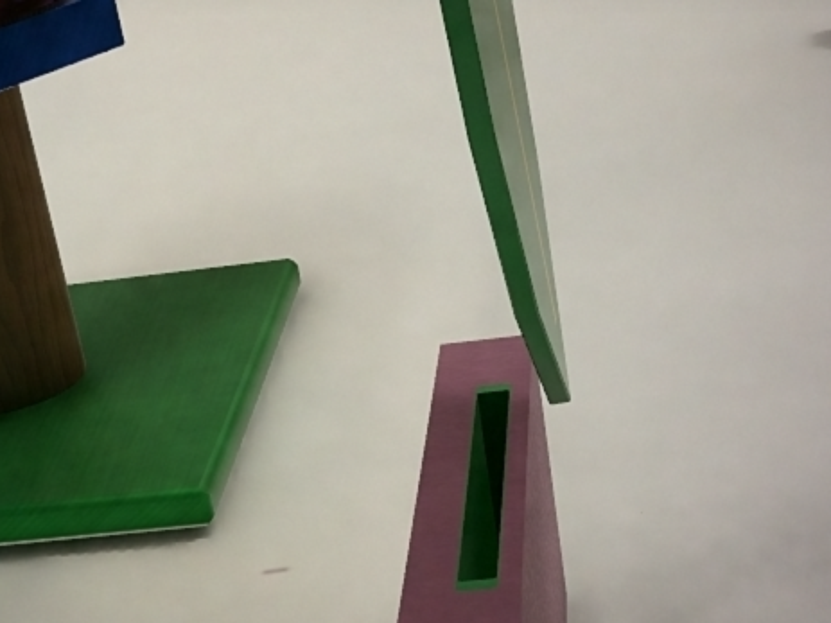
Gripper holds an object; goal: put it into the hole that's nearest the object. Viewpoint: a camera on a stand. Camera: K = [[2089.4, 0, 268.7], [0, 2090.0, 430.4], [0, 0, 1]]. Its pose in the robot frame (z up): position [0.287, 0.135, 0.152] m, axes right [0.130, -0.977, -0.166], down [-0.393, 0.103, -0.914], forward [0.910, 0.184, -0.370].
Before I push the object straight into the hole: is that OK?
Not yet. Swing the object's tail end 4° right and 4° farther from the camera, pivoting on its lower end. Shift the object 10.8 mm left and 20.4 mm closer to the camera. Then guide it straight in.
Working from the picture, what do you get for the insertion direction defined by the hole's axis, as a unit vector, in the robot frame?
[0.00, 0.00, -1.00]
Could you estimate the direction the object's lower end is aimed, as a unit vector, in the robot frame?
[0.07, -0.06, -1.00]
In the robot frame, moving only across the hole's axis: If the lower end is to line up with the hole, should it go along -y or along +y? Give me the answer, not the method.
+y
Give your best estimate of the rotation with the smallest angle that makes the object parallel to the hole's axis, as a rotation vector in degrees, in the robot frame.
[3, 4, 0]
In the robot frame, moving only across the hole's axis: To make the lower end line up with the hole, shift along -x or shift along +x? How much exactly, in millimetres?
21.1 mm -x
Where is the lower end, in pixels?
(560, 402)
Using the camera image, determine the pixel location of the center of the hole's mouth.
(486, 476)
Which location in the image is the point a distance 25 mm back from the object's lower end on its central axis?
(527, 233)
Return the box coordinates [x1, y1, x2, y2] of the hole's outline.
[457, 389, 509, 581]
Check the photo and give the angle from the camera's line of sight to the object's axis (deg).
64
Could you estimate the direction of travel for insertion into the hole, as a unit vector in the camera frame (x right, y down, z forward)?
[0.17, 0.91, 0.37]
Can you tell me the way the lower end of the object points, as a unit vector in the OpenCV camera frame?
[0.23, 0.88, 0.42]
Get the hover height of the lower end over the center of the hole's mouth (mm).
0.3
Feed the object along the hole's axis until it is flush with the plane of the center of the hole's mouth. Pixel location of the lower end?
(560, 405)
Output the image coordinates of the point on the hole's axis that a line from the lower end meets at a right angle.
(485, 473)
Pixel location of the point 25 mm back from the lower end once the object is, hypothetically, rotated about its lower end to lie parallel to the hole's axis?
(538, 227)
